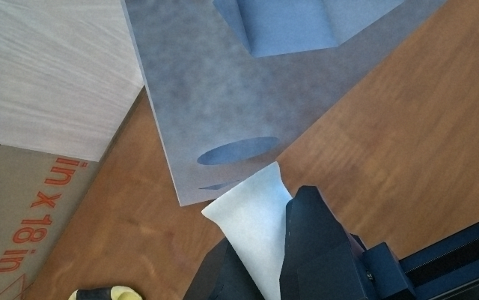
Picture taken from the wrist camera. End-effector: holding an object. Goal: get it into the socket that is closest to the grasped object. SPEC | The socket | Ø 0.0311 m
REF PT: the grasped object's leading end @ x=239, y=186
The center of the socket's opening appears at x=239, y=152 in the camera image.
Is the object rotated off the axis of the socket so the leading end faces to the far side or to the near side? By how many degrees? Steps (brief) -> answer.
If it were straight, the object would be seen about 83° from end-on
It's seen about 87° from end-on
Its rear end leans 87 - 83 = 4° to the far side, so its leading end points to the near side
Final answer: near side, 4°
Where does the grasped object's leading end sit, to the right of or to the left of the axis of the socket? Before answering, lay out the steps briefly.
Leading end at x=239, y=186, socket at x=239, y=152
Gap along the axis ≈ 13.0 mm
Pushed straight in, it lands at x=230, y=149
Its miss has a component of 7.9 px left
Scale that way ≈ 2.83 px/mm
Offset = 7.9 / 2.83 = 2.8 mm
Final answer: left
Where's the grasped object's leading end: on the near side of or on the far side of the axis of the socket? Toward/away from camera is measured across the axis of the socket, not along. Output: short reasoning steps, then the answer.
Leading end at x=239, y=186, socket at x=239, y=152
Gap along the axis ≈ 13.0 mm
Pushed straight in, it lands at x=230, y=149
Its miss has a component of 4.6 px to the near side
Scale that way ≈ 0.65 px/mm
Offset = 4.6 / 0.65 = 7.1 mm
Final answer: near side
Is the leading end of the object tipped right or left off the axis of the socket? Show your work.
Leading end at x=239, y=186
20 mm back along its center line: x=273, y=238
If it were straight, that would be at x=254, y=247
The difference has a component of 20.8 px right
At about 3.12 px/mm, that's 20.8 / 3.12 = 6.7 mm
Its rear end leans asin(6.7 / 20) = 20° that way, so its leading end points left
Final answer: left
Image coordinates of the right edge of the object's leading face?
x=276, y=161
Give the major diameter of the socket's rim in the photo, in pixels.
86 px
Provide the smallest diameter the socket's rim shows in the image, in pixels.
19 px
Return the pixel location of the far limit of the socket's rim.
x=240, y=160
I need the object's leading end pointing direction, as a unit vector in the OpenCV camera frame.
[-0.55, -0.82, 0.14]
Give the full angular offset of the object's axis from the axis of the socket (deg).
20°
